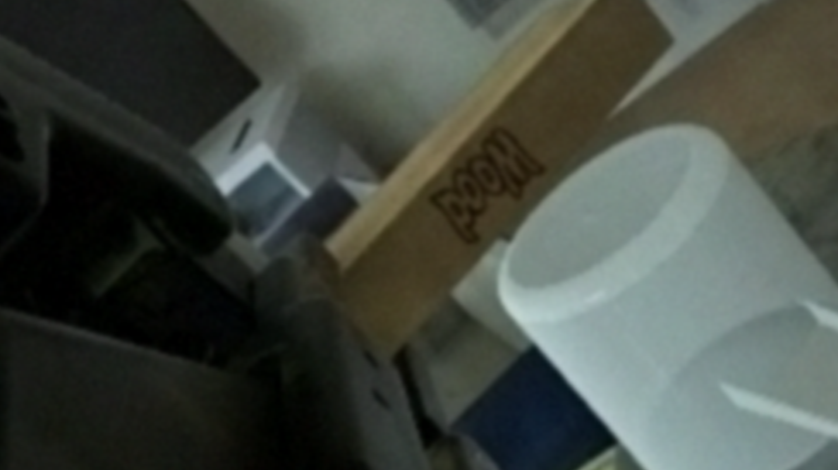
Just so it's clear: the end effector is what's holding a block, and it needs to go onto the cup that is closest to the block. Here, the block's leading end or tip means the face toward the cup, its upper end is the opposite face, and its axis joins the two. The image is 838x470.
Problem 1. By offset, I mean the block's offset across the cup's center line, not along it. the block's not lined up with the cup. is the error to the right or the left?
to the left
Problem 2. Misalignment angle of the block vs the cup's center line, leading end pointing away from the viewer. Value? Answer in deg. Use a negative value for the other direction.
-4
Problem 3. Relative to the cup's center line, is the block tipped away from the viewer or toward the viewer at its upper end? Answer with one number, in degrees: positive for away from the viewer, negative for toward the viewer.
4
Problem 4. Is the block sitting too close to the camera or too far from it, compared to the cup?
Too close
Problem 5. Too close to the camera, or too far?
Too close.
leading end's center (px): (495, 209)
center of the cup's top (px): (595, 208)
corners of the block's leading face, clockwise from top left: (593, 71), (677, 40), (374, 380), (321, 370)
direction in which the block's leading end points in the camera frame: [0.68, 0.68, 0.28]
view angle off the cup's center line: 67°
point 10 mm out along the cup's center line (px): (559, 165)
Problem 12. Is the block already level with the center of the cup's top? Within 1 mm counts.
no
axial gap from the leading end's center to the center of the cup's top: 12.3 mm
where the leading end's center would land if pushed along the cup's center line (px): (540, 261)
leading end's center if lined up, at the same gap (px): (551, 155)
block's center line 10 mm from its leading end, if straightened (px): (456, 165)
